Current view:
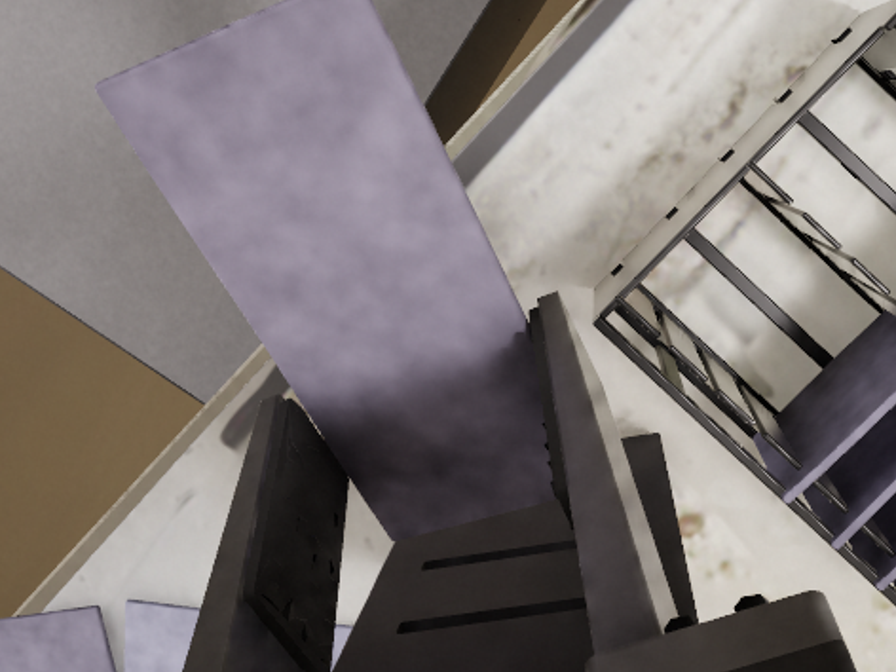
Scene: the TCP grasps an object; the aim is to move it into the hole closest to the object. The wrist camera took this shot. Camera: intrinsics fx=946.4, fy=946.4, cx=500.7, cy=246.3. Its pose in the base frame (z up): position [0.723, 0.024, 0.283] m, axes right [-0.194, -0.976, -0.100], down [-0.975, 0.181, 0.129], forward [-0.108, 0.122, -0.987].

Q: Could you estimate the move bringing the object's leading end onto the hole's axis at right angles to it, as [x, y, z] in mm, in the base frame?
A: [0.0, 1.9, -3.1]
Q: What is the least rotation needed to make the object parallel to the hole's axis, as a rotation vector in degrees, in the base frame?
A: [0, 21, -11]
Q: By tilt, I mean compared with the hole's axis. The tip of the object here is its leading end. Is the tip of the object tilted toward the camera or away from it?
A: away
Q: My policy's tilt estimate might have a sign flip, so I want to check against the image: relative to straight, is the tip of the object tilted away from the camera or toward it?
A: The tip is tilted away from the camera.
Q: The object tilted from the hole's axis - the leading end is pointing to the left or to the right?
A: Right
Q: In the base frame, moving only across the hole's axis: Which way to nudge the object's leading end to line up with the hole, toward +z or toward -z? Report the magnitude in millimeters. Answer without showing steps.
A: -z, 3 mm
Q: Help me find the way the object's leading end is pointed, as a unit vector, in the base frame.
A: [-0.92, -0.18, -0.36]
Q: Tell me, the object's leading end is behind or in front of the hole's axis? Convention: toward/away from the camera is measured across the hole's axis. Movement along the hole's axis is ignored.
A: In front
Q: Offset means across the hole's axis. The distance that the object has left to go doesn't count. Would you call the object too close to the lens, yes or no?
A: Yes
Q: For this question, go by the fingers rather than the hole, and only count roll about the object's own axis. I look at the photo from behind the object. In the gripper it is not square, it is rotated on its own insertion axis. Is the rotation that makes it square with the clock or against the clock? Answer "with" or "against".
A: against
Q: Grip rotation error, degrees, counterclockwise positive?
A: -6°
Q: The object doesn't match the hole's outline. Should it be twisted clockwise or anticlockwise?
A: anticlockwise
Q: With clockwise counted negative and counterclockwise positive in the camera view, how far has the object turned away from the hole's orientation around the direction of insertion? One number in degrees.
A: -5°
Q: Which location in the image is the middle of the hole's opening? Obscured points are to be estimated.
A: (510, 612)
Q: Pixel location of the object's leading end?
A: (496, 512)
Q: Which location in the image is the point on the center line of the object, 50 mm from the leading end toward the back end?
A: (386, 318)
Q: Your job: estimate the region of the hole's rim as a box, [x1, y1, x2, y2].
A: [394, 591, 628, 634]
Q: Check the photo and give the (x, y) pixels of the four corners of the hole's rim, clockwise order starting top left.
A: (399, 622), (627, 591), (628, 603), (394, 634)
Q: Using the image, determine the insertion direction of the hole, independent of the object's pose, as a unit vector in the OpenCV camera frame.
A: [0.19, 0.98, 0.11]
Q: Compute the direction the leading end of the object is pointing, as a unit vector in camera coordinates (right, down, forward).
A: [0.39, 0.81, 0.43]
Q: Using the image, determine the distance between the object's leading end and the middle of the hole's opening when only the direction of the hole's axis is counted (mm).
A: 23 mm
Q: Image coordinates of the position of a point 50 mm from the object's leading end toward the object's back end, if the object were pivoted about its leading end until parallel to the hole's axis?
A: (446, 271)
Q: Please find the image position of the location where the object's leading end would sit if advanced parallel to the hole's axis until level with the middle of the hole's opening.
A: (518, 619)
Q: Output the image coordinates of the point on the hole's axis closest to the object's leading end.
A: (489, 507)
